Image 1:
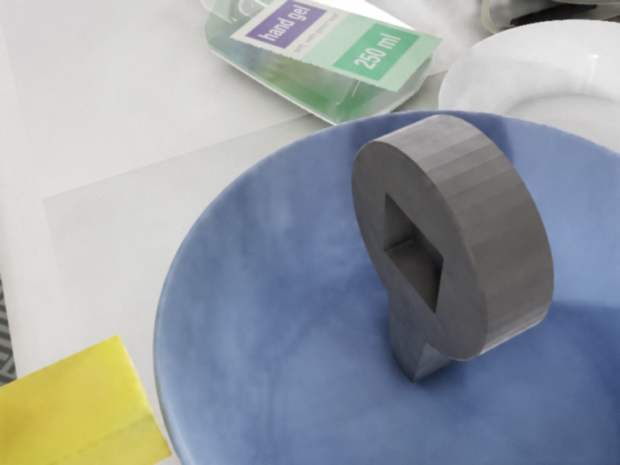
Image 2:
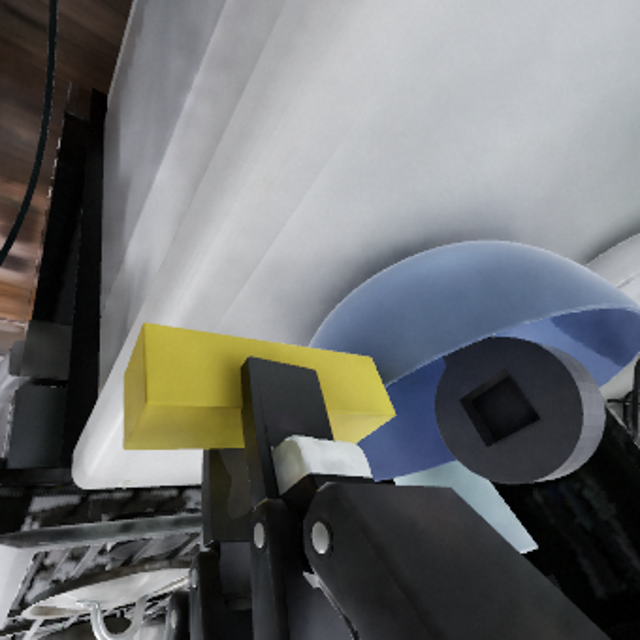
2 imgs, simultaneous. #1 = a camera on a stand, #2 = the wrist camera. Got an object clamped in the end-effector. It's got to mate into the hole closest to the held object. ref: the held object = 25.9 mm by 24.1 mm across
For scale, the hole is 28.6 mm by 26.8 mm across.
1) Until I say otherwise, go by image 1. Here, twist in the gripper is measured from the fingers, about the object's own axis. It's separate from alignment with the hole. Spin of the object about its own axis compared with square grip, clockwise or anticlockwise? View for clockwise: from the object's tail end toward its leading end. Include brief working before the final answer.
Across its leading end, its midline runs from [129, 356] to [163, 436]
Square in the fingers, that would run from [130, 357] to [163, 436]
So it's rolled about 2° clockwise
So: Clockwise

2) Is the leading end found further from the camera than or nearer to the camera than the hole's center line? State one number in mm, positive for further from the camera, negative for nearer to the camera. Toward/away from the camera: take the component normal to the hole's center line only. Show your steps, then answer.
Image 1: leading end at [146, 394], hole at [410, 253]
Image 2: leading end at [361, 402], hole at [496, 408]
Let g be the gap along the axis, d the offset away from image 1's camera, and s the offset downward in image 1
s ≈ 3.7 mm
In image 1 it looks 76.5 mm out along the axis: 0.92 g + 0.38 d = 76.5
In image 2 it looks 0.2 mm across the axis (down is positive): -1.0 d = 0.2
Solving: g = 83.2 mm, d = -0.2 mm
So: -0.2

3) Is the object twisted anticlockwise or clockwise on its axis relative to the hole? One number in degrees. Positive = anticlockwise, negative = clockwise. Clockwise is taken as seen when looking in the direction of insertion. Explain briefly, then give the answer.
Across its leading end, its midline runs from [129, 356] to [163, 436]
Matched to the hole, that would run from [130, 356] to [163, 436]
So it's rolled about 1° clockwise
So: -1

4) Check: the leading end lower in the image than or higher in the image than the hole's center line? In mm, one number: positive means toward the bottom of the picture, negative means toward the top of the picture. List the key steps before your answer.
Leading end at [146, 394], hole at [410, 253]
Gap along the axis ≈ 83.0 mm
Pushed straight in, it lands at [416, 264]
Its miss has a component of 12.8 px toward the bottom of the picture
Scale that way ≈ 3.47 px/mm
Offset = 12.8 / 3.47 = 3.7 mm
So: 3.7
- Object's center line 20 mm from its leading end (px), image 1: [70, 431]
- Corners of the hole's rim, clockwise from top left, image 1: [385, 190], [443, 257], [435, 314], [383, 250]
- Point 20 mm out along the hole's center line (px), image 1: [351, 281]
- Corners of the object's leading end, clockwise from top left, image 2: [331, 392], [371, 356], [397, 415], [350, 447]
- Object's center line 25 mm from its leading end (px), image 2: [305, 398]
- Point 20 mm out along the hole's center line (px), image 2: [471, 407]
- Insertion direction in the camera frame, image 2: [0.85, 0.10, 0.52]
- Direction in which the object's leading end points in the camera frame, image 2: [0.85, 0.11, 0.52]
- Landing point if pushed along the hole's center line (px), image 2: [488, 408]

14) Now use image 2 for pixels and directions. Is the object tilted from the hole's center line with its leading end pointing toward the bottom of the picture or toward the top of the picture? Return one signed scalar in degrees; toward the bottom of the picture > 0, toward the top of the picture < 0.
1
